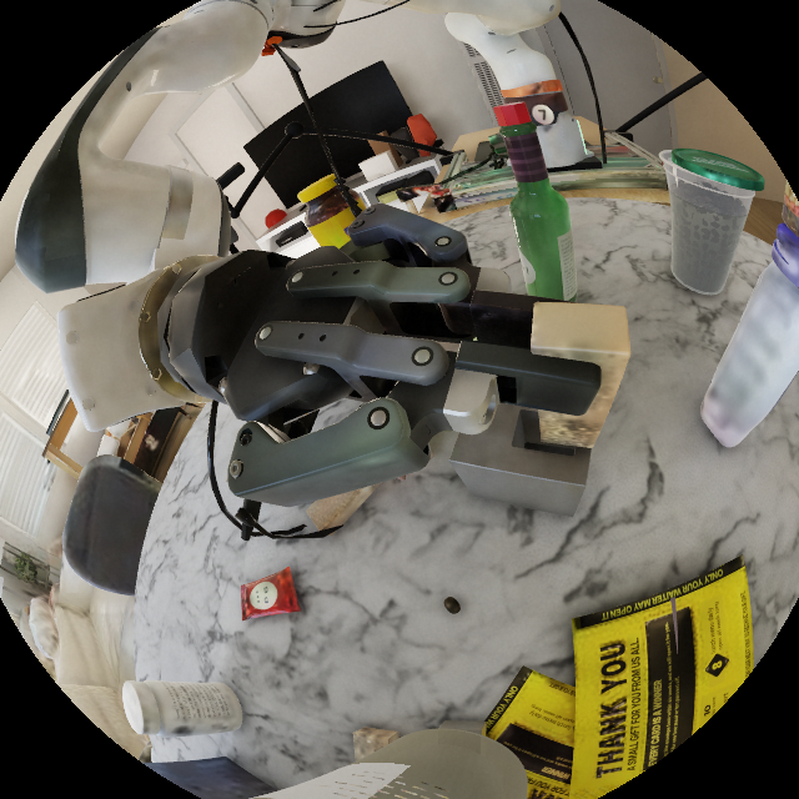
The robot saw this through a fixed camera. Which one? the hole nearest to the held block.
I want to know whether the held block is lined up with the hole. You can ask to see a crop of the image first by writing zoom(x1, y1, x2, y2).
zoom(430, 270, 700, 540)
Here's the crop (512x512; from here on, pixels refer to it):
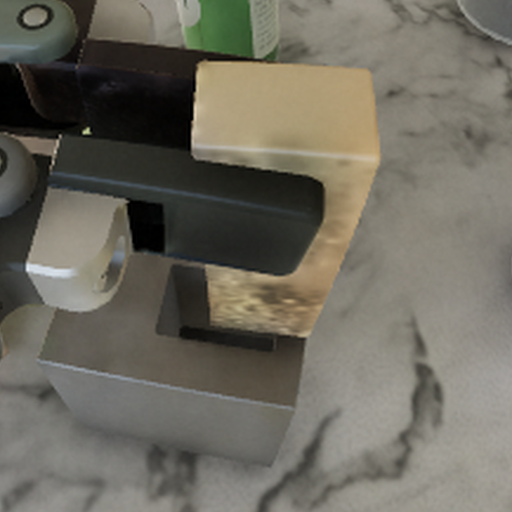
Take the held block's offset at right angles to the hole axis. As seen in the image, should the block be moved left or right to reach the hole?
Left
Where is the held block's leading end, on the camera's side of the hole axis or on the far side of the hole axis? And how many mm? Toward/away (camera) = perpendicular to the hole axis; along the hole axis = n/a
0.7 mm to the camera's side
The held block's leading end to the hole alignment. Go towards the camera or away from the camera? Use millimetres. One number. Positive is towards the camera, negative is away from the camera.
-0.7
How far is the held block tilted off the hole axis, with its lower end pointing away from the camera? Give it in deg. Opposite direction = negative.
9
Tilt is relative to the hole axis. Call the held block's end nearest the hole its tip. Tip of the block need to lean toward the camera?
Yes
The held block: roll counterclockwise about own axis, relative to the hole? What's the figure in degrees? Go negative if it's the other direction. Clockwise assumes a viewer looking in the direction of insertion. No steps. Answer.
2
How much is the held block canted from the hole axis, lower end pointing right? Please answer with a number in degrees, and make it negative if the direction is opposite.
-1
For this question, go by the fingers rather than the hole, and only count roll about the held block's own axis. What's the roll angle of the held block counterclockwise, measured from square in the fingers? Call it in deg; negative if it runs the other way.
2
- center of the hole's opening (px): [220, 306]
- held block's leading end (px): [263, 303]
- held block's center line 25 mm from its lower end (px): [270, 261]
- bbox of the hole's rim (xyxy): [153, 264, 284, 352]
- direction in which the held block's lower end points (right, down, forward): [0.44, 0.42, 0.80]
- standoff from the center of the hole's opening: 3.5 mm
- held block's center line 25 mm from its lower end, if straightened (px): [268, 244]
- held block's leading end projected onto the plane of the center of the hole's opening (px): [262, 309]
